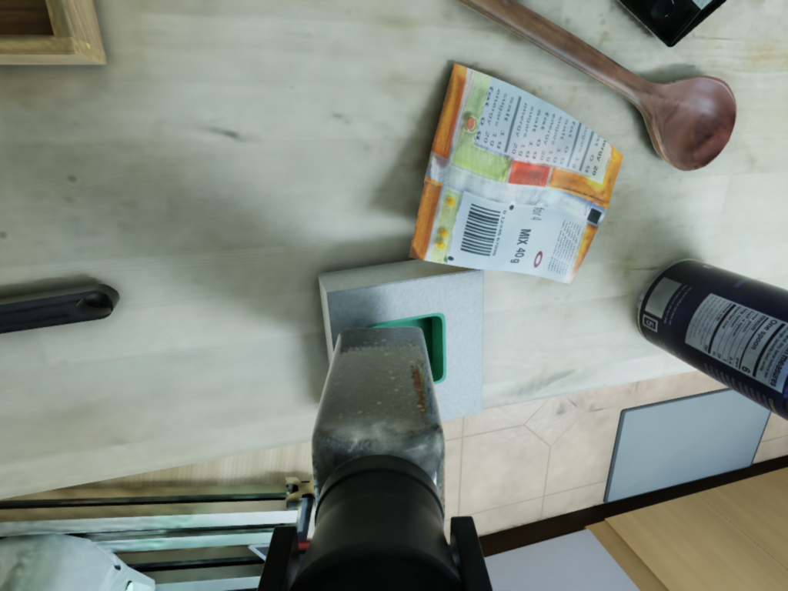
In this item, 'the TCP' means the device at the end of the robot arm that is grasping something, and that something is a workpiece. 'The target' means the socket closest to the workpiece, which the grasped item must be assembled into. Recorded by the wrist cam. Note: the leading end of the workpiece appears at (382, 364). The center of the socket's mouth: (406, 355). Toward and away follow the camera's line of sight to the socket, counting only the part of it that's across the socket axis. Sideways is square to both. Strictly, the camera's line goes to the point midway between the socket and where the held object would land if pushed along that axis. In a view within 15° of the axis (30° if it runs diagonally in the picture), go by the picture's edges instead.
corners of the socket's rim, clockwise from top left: (365, 328), (442, 314), (443, 380), (371, 395)
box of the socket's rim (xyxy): [365, 314, 443, 395]
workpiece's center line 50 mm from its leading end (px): (381, 404)
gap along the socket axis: 20.9 mm
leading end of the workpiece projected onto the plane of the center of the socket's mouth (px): (374, 349)
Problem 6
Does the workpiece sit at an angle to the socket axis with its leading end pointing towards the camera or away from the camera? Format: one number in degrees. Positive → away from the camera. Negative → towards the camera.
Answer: 11.0
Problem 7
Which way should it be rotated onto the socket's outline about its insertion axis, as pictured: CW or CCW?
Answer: CCW
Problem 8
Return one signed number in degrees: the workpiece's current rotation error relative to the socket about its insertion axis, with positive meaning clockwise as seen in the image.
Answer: 2.3
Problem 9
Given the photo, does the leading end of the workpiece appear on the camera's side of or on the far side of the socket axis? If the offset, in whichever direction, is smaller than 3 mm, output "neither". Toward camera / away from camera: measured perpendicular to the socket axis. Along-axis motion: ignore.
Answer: camera's side
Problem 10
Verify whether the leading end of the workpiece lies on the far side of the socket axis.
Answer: no
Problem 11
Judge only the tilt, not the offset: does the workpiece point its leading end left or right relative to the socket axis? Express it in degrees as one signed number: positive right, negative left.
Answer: 11.8
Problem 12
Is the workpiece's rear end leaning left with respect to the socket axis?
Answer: yes
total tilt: 16.0°
